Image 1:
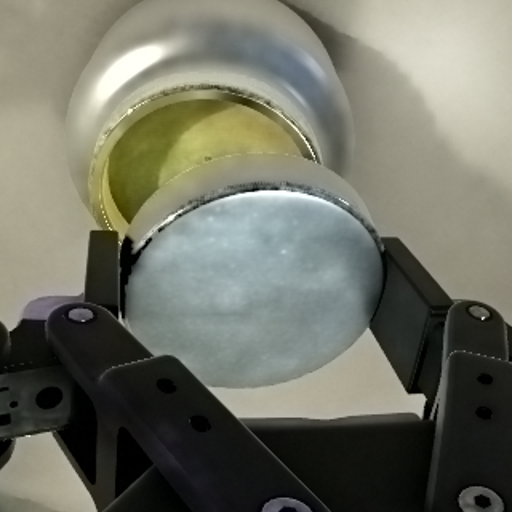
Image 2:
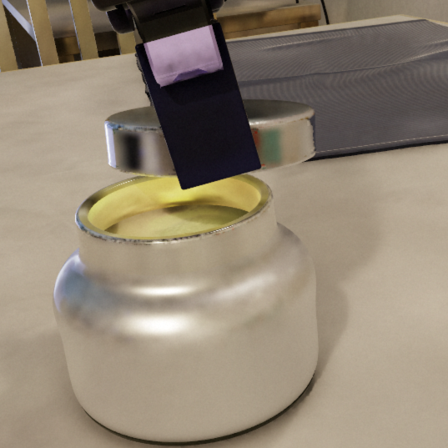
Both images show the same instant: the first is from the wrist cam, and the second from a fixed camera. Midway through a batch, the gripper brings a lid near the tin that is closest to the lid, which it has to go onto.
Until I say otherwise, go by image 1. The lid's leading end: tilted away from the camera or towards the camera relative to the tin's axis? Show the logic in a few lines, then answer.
If it were straight, the lid would be seen about 36° from end-on
It's seen about 40° from end-on
Its back end leans 40 - 36 = 4° away from the camera, so its leading end points towards the camera
Answer: Towards
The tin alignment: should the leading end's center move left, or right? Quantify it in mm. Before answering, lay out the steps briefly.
Leading end at (249, 264), tin at (206, 197)
Gap along the axis ≈ 8.6 mm
Pushed straight on, it lands at (248, 245)
Its miss has a component of 43.3 px right
Scale that way ≈ 3.99 px/mm
Offset = 43.3 / 3.99 = 10.9 mm
Answer: Left, 10.9 mm
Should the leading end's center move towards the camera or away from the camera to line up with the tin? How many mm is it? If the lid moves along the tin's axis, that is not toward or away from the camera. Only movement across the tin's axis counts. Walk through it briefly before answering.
Image 1: leading end at (249, 264), tin at (206, 197)
Image 2: leading end at (213, 155), tin at (174, 200)
Let g be the gap along the axis, d the offset away from image 1's camera, and s the offset to the right in image 1
s ≈ 10.9 mm
In image 1 it looks 15.6 mm out along the axis: 0.51 g + 0.86 d - 0.05 s = 15.6
In image 2 it looks 11.9 mm out along the axis: 0.94 g + 0.01 d + 0.35 s = 11.9
Solving: g = 8.5 mm, d = 13.8 mm
Answer: Towards, 13.8 mm
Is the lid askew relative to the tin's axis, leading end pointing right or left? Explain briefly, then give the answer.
Leading end at (249, 264)
10 mm back along its center line: (254, 291)
If it were straight, that would be at (249, 290)
The difference has a component of 5.3 px right
At about 4.27 px/mm, that's 5.3 / 4.27 = 1.2 mm
Its back end leans asin(1.2 / 10) = 7° that way, so its leading end points left
Answer: Left
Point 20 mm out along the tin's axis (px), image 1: (202, 244)
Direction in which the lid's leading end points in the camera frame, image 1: [0.02, -0.54, 0.84]
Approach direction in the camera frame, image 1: [0.15, -0.50, 0.85]
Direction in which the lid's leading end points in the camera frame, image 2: [0.04, 0.94, 0.34]
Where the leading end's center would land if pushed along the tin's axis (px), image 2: (215, 182)
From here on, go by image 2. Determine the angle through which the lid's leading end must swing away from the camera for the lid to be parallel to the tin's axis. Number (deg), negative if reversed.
7
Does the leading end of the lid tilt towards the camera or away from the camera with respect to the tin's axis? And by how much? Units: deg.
Towards, 7 degrees
